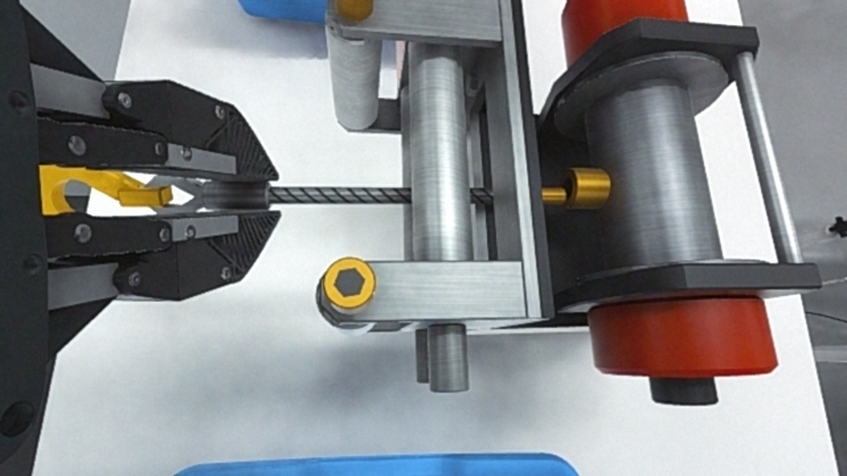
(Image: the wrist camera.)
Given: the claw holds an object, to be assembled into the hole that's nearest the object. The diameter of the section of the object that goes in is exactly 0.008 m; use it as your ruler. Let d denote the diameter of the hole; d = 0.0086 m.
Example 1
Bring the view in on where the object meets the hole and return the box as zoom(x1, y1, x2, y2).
zoom(490, 110, 630, 250)
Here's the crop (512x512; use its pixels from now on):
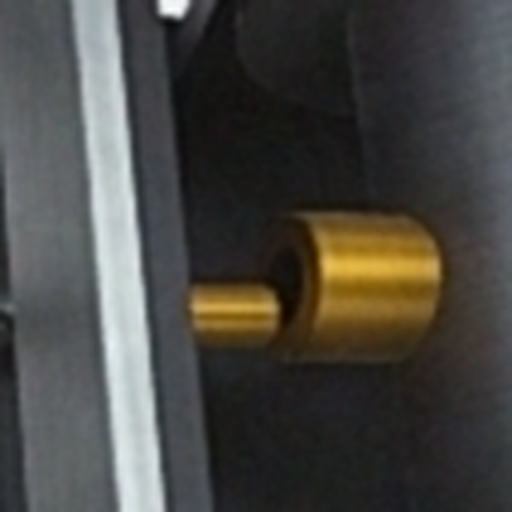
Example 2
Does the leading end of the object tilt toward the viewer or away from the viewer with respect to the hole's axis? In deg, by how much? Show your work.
If it were straight, the object would be seen about 65° from end-on
It's seen about 64° from end-on
Its tail end leans 65 - 64 = 1° toward the viewer, so its leading end points away from the viewer
Answer: 1° away
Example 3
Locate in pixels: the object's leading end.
(268, 315)
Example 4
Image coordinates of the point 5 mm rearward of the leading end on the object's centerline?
(233, 315)
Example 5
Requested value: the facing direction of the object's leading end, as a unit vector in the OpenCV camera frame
[0.99, -0.01, 0.15]
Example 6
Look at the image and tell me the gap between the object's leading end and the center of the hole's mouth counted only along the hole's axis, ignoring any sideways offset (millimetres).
2.3
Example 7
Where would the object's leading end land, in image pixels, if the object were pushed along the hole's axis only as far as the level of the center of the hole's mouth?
(283, 316)
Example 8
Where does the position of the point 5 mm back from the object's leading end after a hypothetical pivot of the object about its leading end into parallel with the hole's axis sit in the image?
(233, 315)
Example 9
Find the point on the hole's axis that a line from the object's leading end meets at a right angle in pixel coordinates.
(270, 286)
